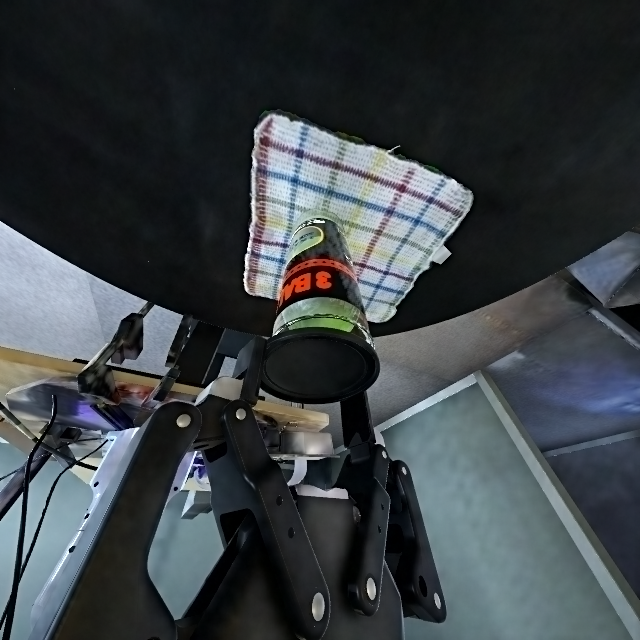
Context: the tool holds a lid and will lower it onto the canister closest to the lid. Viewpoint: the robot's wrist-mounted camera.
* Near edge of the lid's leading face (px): (313, 325)
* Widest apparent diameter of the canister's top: 107 px
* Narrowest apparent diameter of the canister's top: 65 px
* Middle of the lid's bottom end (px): (315, 369)
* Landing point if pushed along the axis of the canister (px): (315, 351)

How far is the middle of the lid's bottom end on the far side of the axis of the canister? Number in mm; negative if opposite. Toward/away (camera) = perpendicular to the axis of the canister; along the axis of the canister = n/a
-3.5

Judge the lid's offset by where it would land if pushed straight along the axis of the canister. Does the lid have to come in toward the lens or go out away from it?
out

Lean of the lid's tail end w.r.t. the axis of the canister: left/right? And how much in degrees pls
0°
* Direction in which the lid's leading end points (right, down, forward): [-0.02, -0.70, 0.72]

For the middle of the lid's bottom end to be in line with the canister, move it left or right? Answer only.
Right
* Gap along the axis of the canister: 14.1 mm

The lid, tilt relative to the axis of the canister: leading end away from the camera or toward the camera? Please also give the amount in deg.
0°

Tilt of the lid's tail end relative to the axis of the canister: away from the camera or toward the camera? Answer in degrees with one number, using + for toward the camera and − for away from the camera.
0
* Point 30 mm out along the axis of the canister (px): (322, 394)
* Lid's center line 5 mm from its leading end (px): (315, 375)
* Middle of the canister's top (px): (321, 354)
